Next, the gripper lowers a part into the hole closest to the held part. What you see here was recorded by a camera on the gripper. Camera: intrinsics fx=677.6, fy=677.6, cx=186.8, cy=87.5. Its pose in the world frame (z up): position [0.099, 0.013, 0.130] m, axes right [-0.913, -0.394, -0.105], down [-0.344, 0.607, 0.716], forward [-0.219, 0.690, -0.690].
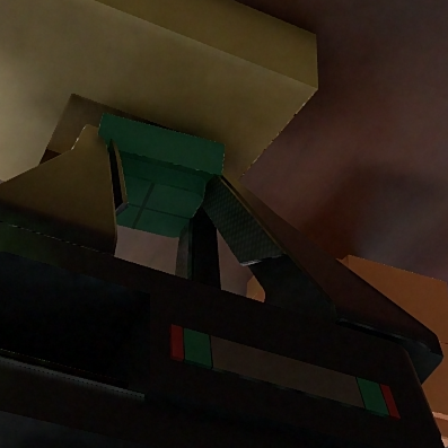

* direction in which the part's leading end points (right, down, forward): [0.13, -0.77, 0.63]
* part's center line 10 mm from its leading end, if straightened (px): (145, 191)
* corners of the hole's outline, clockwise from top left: (71, 92), (207, 141), (155, 210), (35, 170)
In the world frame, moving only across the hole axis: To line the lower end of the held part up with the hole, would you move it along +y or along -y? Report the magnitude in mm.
5.9 mm +y
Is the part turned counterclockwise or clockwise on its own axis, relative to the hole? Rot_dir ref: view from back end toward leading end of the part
counterclockwise
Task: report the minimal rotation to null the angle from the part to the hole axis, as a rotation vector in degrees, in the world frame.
[5, 1, 0]
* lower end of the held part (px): (151, 160)
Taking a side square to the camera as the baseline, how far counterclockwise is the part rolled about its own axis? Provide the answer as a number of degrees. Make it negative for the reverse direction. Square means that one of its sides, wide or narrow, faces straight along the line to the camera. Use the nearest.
-6.8
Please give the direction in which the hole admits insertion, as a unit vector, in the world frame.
[0.00, 0.00, -1.00]
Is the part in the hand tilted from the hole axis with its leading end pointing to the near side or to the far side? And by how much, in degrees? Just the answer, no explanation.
4.7° to the near side
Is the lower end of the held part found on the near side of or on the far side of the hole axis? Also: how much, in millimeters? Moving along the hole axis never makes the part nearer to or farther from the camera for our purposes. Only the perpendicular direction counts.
4.0 mm to the near side
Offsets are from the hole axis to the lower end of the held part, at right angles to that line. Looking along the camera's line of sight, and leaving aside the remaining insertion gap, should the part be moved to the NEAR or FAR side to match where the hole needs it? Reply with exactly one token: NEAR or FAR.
FAR
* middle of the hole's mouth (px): (117, 157)
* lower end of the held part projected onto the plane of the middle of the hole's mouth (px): (152, 154)
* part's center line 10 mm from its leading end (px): (145, 193)
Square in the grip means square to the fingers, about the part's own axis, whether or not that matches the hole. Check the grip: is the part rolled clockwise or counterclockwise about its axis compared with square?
counterclockwise
